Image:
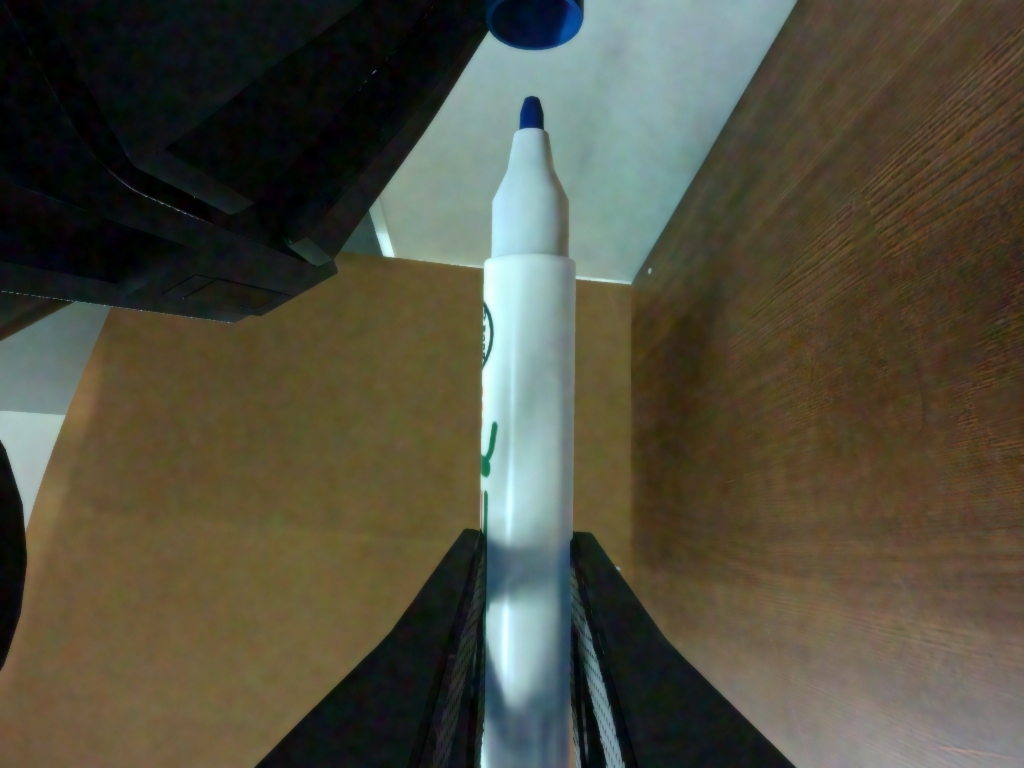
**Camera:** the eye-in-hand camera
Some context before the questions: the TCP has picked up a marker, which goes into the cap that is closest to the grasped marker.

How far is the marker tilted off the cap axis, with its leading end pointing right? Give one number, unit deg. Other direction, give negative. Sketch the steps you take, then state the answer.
Leading end at (531, 95)
50 mm back along its center line: (528, 395)
If it were straight, that would be at (525, 395)
The difference has a component of 2.1 px right
At about 5.89 px/mm, that's 2.1 / 5.89 = 0.4 mm
Its back end leans asin(0.4 / 50) = 0° that way
Final answer: 0

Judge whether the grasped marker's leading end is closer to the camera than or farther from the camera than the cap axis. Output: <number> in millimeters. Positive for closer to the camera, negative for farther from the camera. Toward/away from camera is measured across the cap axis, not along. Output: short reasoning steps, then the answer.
Leading end at (531, 95), cap at (534, 22)
Gap along the axis ≈ 9.1 mm
Pushed straight in, it lands at (533, 40)
Its miss has a component of 18.0 px farther from the camera
Scale that way ≈ 3.85 px/mm
Offset = 18.0 / 3.85 = 4.7 mm
Final answer: -4.7

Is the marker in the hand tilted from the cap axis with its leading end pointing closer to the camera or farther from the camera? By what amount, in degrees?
0°

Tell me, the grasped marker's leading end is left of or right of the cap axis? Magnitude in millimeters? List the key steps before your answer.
Leading end at (531, 95), cap at (534, 22)
Gap along the axis ≈ 9.1 mm
Pushed straight in, it lands at (533, 40)
Its miss has a component of 1.0 px left
Scale that way ≈ 6.2 px/mm
Offset = 1.0 / 6.2 = 0.2 mm
Final answer: 0.2 mm left
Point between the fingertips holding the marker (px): (528, 557)
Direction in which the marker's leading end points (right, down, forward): [0.01, -1.00, -0.04]
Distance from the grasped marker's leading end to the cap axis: 4.7 mm
